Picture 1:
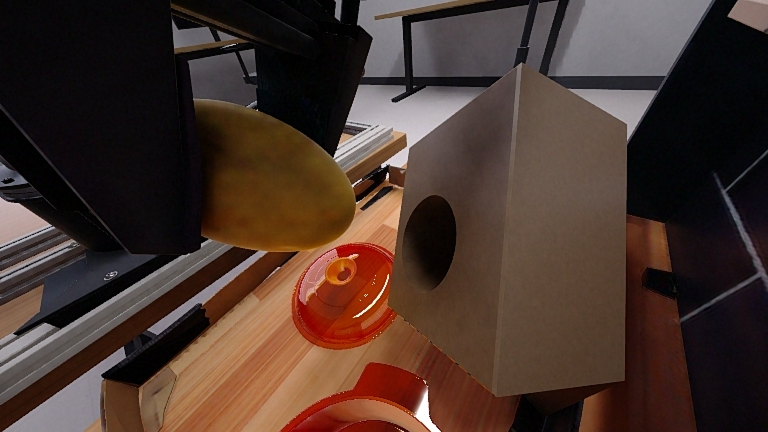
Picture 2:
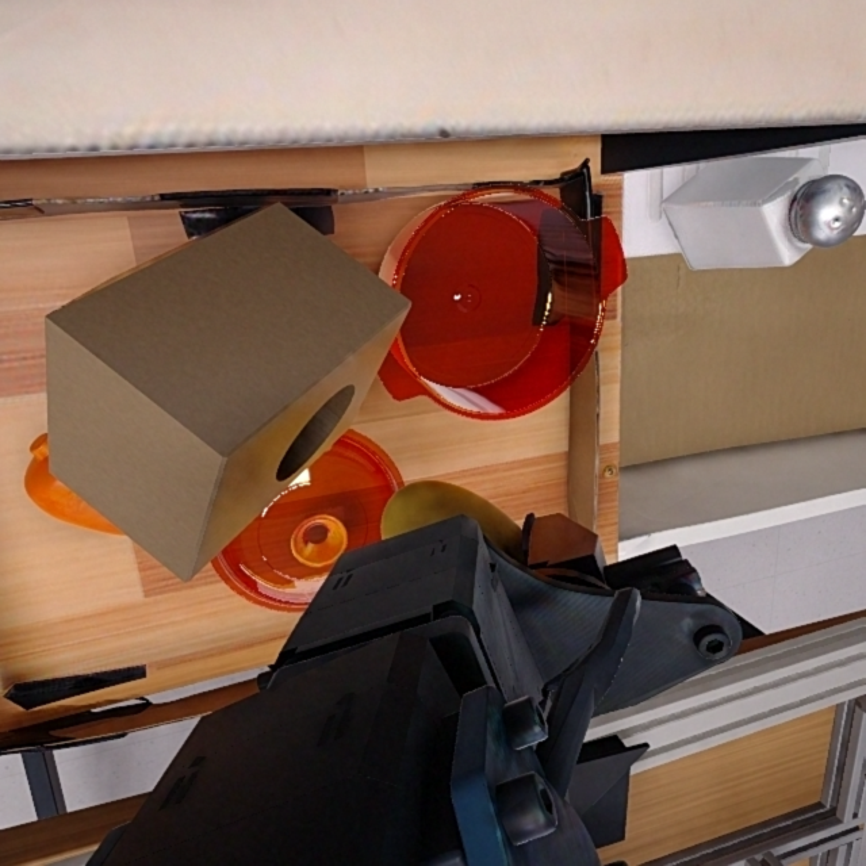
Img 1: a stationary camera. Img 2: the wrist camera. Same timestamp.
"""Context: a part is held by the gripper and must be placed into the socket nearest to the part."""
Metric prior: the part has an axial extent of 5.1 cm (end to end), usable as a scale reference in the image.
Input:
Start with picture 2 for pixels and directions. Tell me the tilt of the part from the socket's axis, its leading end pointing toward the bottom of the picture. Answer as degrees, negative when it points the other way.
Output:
-4
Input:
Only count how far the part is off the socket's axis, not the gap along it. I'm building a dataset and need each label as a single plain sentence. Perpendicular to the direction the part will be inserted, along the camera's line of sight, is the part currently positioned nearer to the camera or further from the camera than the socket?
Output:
It is positioned nearer to the camera.
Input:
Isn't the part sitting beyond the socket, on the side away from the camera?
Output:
No
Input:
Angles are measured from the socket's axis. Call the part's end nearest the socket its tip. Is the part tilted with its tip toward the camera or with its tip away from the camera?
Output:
It's tilted 10° with its tip away from the camera.
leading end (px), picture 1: (351, 218)
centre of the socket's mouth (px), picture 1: (424, 241)
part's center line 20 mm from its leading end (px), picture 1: (284, 193)
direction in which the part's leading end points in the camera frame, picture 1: [0.85, 0.35, 0.40]
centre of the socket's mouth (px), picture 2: (315, 433)
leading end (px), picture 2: (393, 496)
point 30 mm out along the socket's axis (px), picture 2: (399, 499)
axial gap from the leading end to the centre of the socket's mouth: 28 mm
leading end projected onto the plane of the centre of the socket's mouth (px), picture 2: (312, 432)
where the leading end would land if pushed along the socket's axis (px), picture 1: (430, 233)
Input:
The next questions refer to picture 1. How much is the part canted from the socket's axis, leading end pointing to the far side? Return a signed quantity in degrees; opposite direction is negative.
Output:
5
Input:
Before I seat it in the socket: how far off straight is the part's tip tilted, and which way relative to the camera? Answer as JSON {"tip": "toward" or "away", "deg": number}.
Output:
{"tip": "away", "deg": 5}
